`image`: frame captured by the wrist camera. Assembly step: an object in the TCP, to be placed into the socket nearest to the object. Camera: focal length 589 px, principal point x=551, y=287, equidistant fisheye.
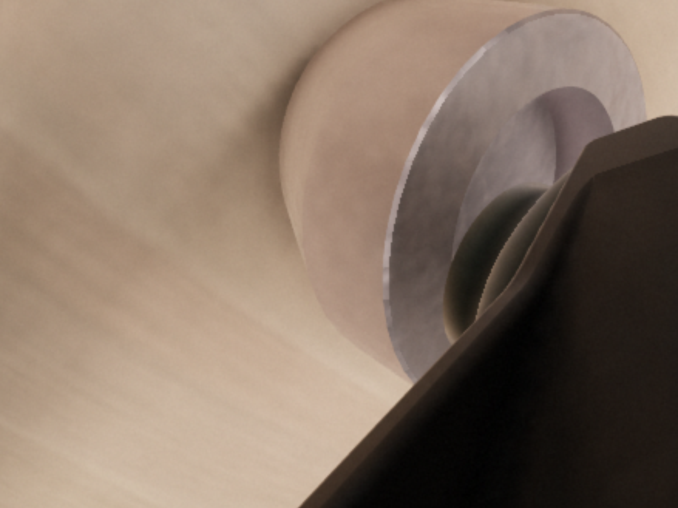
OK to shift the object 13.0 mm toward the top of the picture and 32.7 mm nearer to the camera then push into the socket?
No. That move goes the wrong way. Move the object 13.0 mm toward the top of the picture and 32.7 mm further from the camera. Then guide it straight in.
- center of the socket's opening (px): x=547, y=220
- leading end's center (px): x=511, y=273
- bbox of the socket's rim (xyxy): [451, 86, 617, 343]
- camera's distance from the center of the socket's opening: 14.2 cm
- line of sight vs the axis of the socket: 59°
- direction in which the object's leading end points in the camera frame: [-0.79, -0.37, 0.48]
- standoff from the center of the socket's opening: 17.0 mm
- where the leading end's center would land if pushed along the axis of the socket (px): x=444, y=242
